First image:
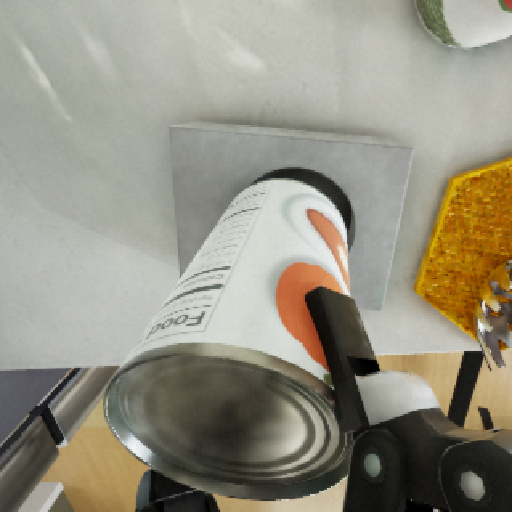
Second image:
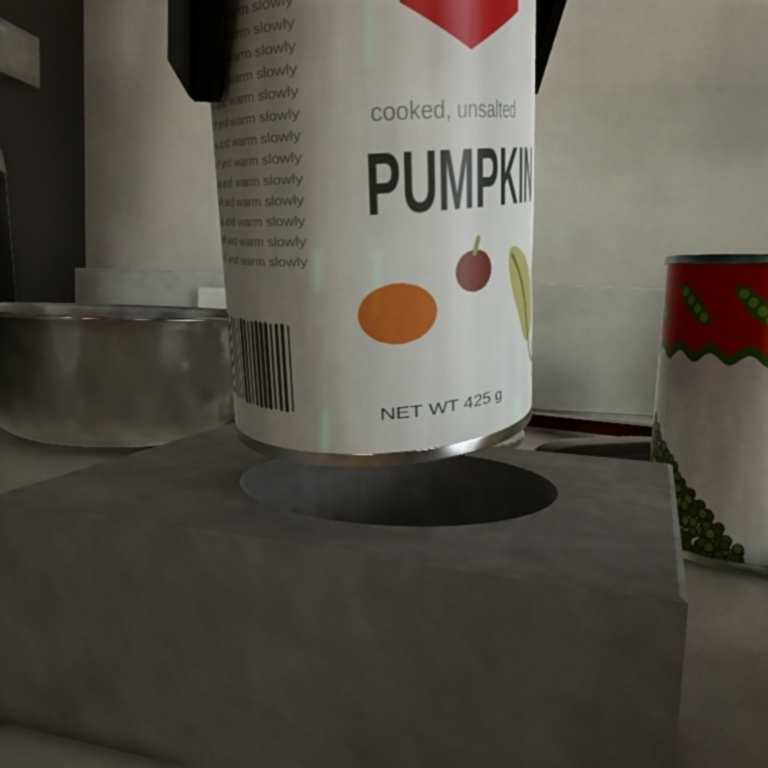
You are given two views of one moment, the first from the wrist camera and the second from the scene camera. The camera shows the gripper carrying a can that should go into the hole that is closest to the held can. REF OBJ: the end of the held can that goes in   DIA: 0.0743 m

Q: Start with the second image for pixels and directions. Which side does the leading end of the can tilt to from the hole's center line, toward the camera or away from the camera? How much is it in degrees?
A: 7 deg away
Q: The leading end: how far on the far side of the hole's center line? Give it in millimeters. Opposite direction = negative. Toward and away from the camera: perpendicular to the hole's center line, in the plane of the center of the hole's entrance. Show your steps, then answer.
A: The second image: leading end at [383, 418], hole at [398, 480]
The first image: leading end at [284, 236], hole at [294, 229]
Let g be the gap along the axis, d the offset away from the second image's camera, and s the offset to the right in the second image
s ≈ -4.3 mm
In the second image it looks 15.1 mm out along the axis: 0.97 g + 0.23 d = 15.1
In the first image it looks 5.5 mm out along the axis: 0.38 g - 0.85 d - 0.37 s = 5.5
Solving: g = 15.1 mm, d = 2.1 mm
=> +2.1
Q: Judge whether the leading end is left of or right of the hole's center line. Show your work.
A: Leading end at [383, 418], hole at [398, 480]
Gap along the axis ≈ 15.0 mm
Pushed straight in, it lands at [381, 477]
Its miss has a component of 17.1 px left
Scale that way ≈ 3.98 px/mm
Offset = 17.1 / 3.98 = 4.3 mm
=> Left
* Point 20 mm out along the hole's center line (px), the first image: [291, 241]
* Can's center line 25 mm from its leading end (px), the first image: [277, 261]
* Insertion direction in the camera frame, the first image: [0.03, -0.36, 0.93]
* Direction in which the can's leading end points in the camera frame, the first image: [0.08, -0.48, 0.87]
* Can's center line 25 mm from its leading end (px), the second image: [379, 320]
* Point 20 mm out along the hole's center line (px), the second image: [401, 401]
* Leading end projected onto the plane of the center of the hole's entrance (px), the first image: [287, 227]
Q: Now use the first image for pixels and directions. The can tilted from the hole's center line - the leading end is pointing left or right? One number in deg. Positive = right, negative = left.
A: +1
